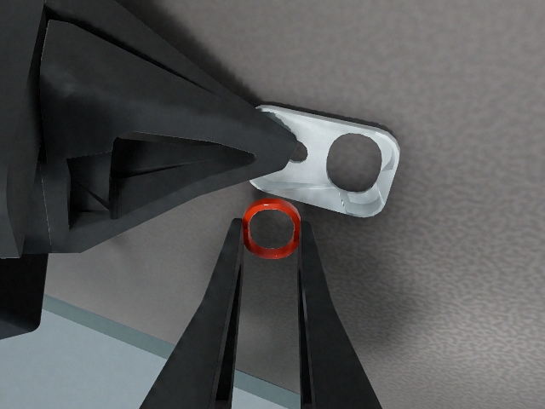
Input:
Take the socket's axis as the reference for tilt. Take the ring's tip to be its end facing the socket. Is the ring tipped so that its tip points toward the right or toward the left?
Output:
Its tip points toward the left.
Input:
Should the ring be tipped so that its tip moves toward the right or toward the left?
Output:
Its tip should move toward the right.
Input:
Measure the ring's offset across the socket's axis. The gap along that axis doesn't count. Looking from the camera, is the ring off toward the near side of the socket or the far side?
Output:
Far side
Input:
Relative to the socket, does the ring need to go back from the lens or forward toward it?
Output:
Forward toward the lens, 26.1 mm.
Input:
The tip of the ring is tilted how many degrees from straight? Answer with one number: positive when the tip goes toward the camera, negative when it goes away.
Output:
-8°
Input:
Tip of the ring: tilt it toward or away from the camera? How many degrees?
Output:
Toward, 8°
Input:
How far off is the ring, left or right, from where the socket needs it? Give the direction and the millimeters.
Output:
3.8 mm left
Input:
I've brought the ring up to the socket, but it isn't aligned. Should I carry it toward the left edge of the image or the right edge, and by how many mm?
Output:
The right edge, 3.8 mm
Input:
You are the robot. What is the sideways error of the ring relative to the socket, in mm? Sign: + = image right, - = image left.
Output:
-3.8 mm
